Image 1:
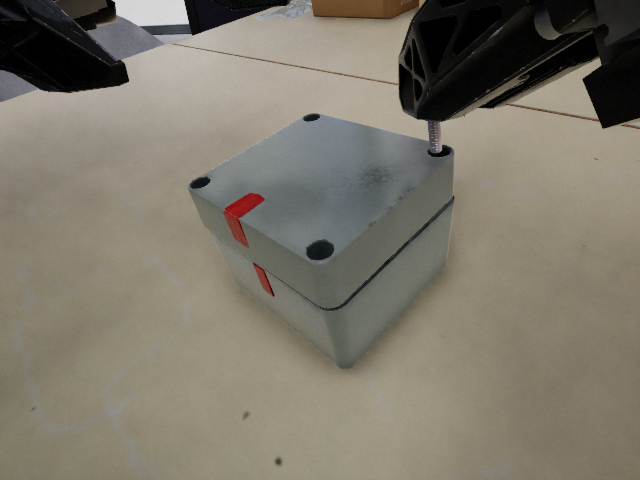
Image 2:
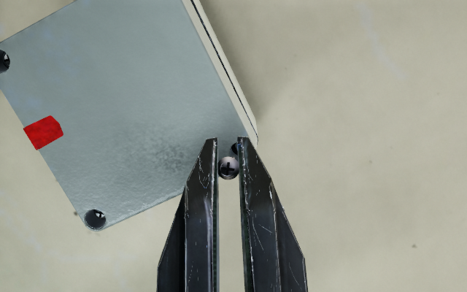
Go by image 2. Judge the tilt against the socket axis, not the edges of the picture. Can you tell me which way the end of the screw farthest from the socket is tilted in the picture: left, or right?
Left

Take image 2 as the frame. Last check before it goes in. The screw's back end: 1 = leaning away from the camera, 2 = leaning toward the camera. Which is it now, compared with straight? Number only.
2

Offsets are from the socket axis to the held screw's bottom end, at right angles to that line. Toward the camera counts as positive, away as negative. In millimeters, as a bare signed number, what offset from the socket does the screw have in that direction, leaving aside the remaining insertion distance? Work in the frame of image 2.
-3.6

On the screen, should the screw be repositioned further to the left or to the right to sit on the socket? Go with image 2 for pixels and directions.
It should be repositioned further to the right.

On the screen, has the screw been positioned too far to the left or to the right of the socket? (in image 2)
It has been positioned too far to the left.
